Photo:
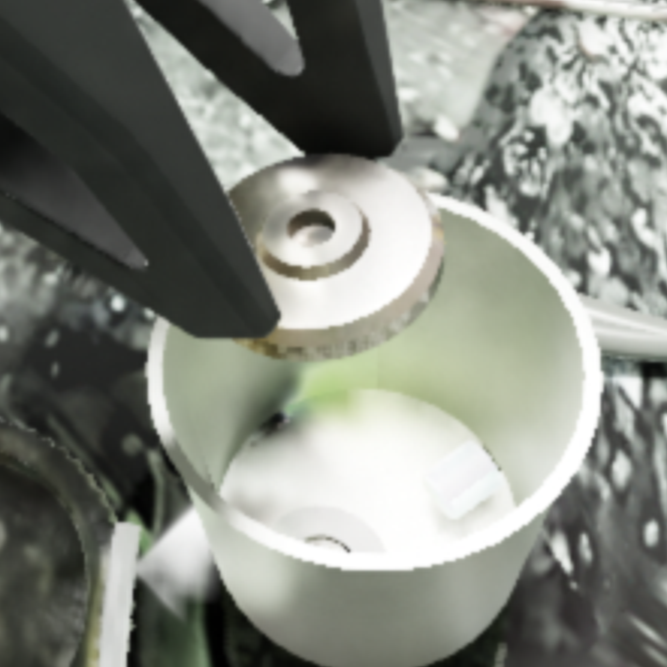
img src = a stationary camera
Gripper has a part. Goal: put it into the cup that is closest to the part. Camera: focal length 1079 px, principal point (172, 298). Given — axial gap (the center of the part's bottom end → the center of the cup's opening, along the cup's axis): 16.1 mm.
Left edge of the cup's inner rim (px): (161, 357)
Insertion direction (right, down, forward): [0.14, 0.57, 0.81]
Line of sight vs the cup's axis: 32°
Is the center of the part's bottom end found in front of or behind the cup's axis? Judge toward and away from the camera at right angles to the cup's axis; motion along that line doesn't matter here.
Behind
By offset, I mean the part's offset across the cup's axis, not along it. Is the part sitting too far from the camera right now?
Yes
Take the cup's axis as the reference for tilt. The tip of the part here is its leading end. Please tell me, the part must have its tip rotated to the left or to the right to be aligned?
To the left.
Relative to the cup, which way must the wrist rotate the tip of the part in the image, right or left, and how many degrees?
Left, 5 degrees
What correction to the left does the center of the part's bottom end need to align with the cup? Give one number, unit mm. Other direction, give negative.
-6.0
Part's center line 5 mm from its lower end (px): (313, 238)
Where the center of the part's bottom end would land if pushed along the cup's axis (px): (320, 333)
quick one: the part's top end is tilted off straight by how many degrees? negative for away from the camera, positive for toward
-3°
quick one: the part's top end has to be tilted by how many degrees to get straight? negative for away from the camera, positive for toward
+3°
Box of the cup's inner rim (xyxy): [161, 197, 584, 553]
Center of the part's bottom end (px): (317, 264)
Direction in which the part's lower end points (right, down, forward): [0.21, 0.61, 0.76]
